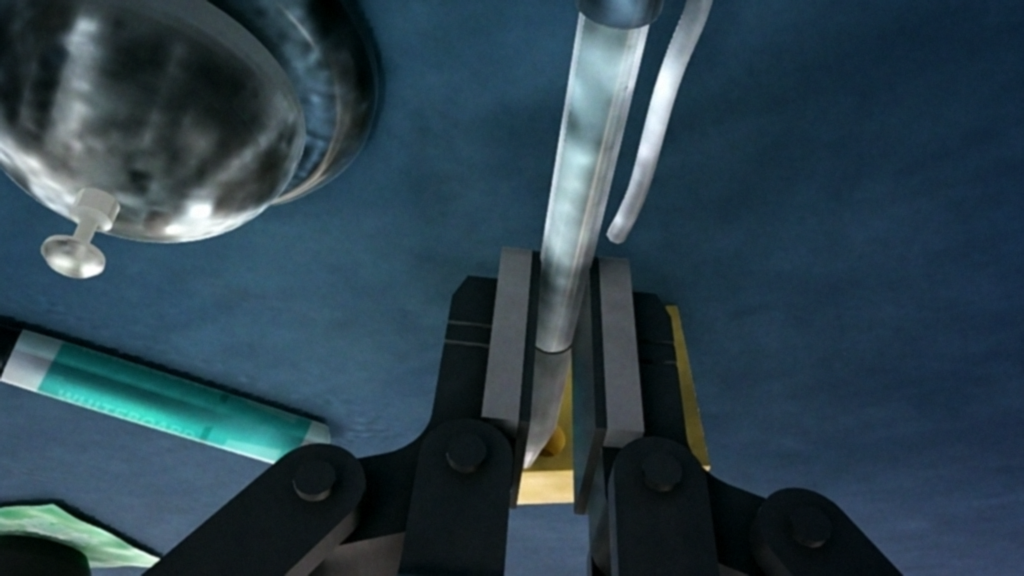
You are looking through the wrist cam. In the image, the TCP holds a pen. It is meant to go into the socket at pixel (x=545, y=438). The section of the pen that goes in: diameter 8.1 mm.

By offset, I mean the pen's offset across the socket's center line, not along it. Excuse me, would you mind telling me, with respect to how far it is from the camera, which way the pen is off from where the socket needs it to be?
Too near the camera
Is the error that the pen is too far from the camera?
No
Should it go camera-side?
No.
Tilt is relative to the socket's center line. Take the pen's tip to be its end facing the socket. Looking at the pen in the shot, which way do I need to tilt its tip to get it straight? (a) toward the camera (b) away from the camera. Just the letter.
b
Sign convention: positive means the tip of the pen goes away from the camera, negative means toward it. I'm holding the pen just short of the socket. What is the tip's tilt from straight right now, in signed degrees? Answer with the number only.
-1.8
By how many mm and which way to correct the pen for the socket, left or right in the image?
3.3 mm right
